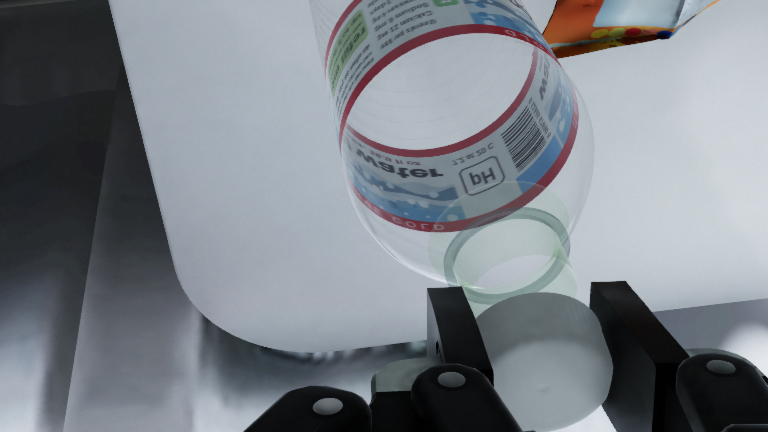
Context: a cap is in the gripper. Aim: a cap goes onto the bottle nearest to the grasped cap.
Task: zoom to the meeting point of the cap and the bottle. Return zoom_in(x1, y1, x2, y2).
zoom_in(280, 82, 630, 432)
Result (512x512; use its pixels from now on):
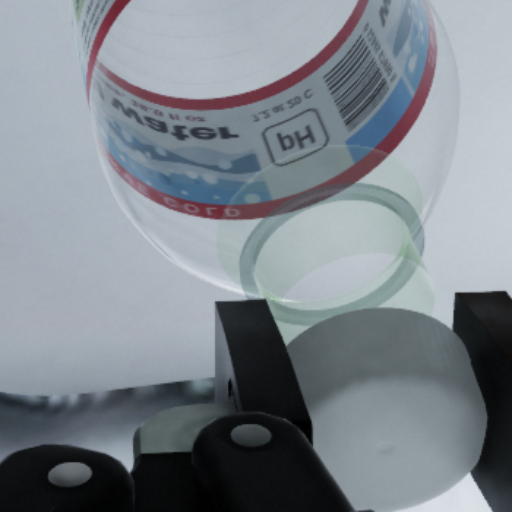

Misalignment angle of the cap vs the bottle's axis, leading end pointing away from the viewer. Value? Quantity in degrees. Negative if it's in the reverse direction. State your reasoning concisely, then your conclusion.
Leading end at (367, 385)
10 mm back along its center line: (382, 441)
If it were straight, that would be at (389, 445)
The difference has a component of 5.2 px toward the viewer
At about 4.59 px/mm, that's 5.2 / 4.59 = 1.1 mm
Its tail end leans asin(1.1 / 10) = 6° that way, so its leading end points away from the viewer
So: 6

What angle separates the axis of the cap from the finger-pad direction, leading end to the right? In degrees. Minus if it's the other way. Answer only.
0

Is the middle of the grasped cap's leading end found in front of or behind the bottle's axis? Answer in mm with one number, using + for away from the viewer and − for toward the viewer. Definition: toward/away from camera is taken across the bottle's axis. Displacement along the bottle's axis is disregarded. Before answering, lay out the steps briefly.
Leading end at (367, 385), bottle at (333, 261)
Gap along the axis ≈ 25.1 mm
Pushed straight on, it lands at (319, 256)
Its miss has a component of 9.5 px toward the viewer
Scale that way ≈ 4.61 px/mm
Offset = 9.5 / 4.61 = 2.1 mm
So: -2.1

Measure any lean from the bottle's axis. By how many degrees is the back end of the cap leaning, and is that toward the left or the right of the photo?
4°, toward the left.

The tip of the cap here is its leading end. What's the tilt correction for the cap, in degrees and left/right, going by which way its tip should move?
4° left

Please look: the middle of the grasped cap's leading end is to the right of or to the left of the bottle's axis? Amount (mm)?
Left, 1.6 mm

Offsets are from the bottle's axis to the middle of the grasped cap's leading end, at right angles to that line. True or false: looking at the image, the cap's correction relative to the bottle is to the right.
True
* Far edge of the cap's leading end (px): (391, 450)
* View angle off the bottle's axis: 47 degrees
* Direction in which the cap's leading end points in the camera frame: [-0.05, -0.59, 0.81]
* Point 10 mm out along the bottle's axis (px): (351, 309)
